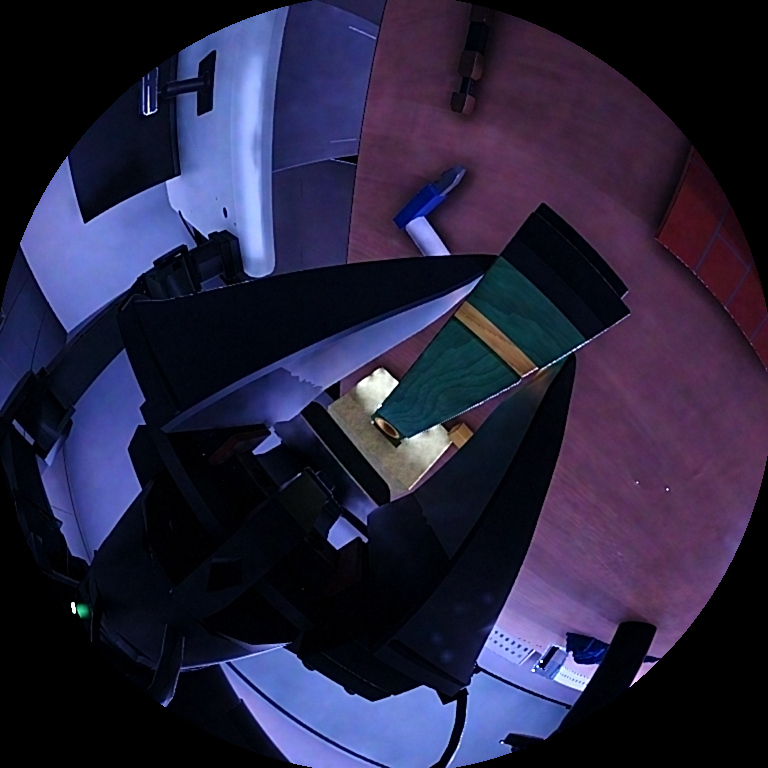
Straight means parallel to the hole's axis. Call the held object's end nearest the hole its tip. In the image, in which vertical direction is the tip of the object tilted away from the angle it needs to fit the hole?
Up

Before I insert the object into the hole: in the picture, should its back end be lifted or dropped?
Lifted

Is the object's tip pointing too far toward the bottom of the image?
No

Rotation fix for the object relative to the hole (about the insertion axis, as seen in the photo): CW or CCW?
CW

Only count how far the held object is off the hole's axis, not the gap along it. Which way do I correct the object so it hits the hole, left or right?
right

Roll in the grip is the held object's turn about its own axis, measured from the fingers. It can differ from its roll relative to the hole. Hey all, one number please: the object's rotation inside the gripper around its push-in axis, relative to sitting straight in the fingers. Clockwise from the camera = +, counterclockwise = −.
-8.5°
